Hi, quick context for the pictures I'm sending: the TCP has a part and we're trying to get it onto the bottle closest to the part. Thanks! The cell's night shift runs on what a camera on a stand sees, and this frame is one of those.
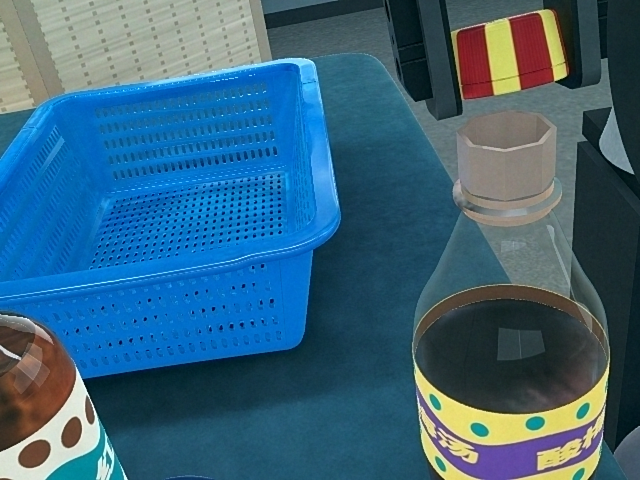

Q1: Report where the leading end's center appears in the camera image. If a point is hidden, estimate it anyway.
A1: (509, 86)
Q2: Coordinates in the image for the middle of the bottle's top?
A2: (505, 129)
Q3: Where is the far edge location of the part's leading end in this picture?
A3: (511, 80)
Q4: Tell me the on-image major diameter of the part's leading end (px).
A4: 119 px
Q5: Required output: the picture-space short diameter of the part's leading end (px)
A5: 12 px
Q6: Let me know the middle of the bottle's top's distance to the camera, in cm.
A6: 20.1 cm
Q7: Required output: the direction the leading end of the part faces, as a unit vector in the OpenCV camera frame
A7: [0.23, 0.94, 0.25]
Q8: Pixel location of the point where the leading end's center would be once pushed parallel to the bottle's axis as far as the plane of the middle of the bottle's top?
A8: (509, 112)
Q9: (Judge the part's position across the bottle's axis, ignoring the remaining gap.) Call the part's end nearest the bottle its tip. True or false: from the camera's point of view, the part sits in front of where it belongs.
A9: False
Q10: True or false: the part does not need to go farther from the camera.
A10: True
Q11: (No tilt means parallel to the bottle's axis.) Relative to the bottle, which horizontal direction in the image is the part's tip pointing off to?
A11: Right
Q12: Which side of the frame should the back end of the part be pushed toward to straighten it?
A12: Right
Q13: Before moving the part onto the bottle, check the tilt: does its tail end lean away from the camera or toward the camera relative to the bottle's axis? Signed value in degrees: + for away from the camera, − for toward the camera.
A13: 16
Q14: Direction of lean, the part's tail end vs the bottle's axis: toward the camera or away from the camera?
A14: Away
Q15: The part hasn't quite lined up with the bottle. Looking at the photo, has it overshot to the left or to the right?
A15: It has overshot to the right.
